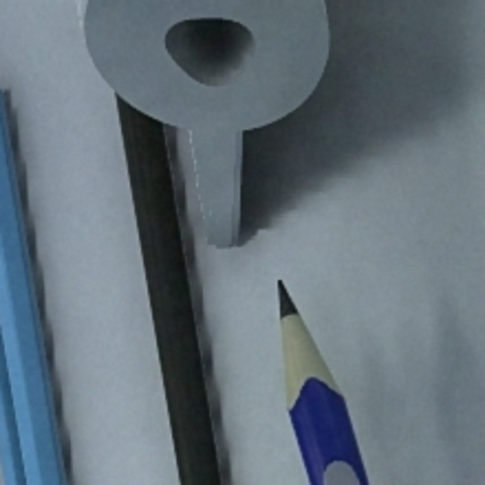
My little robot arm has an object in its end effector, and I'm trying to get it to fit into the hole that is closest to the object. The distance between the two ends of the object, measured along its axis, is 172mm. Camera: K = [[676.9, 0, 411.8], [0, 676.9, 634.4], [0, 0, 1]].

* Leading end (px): (279, 280)
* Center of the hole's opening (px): (211, 51)
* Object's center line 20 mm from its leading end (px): (325, 438)
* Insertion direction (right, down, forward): [-0.14, -0.99, -0.06]
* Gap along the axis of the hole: 21 mm
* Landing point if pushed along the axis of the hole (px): (252, 101)
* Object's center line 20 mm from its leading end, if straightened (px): (304, 442)
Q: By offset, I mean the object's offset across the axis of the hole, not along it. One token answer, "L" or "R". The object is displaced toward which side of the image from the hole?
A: R
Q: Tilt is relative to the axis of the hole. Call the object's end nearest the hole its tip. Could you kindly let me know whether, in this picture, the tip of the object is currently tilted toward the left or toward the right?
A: The tip is tilted toward the left.
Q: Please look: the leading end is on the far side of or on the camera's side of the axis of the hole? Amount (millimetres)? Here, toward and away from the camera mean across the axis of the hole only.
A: Far side, 8 mm
